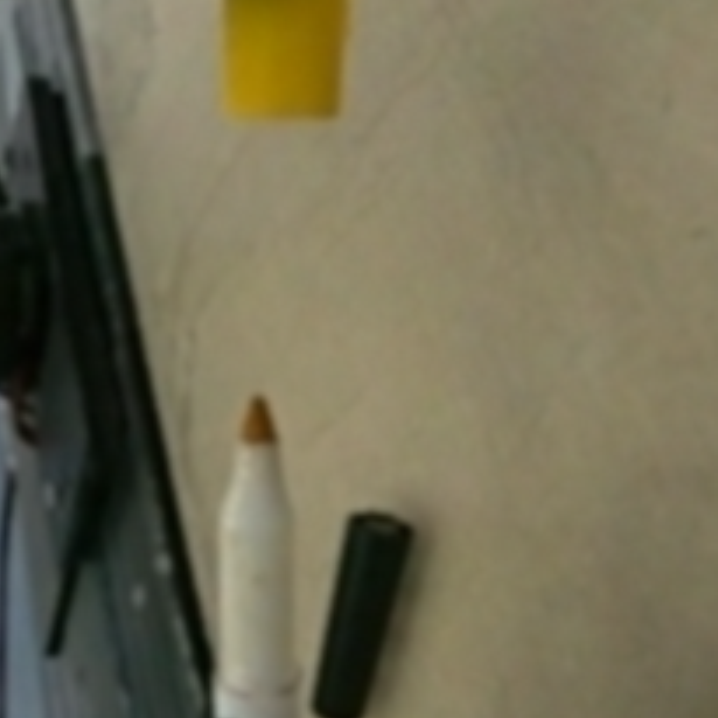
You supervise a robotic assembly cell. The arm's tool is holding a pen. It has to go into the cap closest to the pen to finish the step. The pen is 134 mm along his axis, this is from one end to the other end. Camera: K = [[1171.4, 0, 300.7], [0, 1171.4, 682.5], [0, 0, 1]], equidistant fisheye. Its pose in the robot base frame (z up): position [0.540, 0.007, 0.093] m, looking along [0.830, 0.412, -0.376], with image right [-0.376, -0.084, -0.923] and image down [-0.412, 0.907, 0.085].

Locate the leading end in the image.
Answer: [258, 395]
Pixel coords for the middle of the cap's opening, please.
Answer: [282, 114]
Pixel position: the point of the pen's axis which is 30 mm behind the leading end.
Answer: [259, 645]
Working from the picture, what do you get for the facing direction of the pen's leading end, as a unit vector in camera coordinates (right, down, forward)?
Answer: [0.02, -0.79, -0.61]
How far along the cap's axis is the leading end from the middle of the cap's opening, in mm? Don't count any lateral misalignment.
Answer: 27.1 mm
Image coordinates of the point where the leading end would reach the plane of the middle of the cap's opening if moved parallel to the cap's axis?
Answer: [262, 116]
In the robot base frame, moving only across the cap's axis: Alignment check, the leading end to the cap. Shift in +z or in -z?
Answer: -z
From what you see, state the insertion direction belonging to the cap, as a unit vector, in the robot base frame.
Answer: [-0.12, -0.99, 0.11]
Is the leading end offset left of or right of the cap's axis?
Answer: left
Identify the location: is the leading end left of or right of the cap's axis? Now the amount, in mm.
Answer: left, 1.7 mm
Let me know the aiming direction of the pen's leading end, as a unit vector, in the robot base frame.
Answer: [-0.19, -0.97, 0.15]
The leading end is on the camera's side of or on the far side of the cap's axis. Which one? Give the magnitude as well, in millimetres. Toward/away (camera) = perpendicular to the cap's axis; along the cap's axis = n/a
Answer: Unclear from this view: somewhere between 10.0 mm to the camera's side and 6.0 mm to the far side. A closer look or another angle would help.
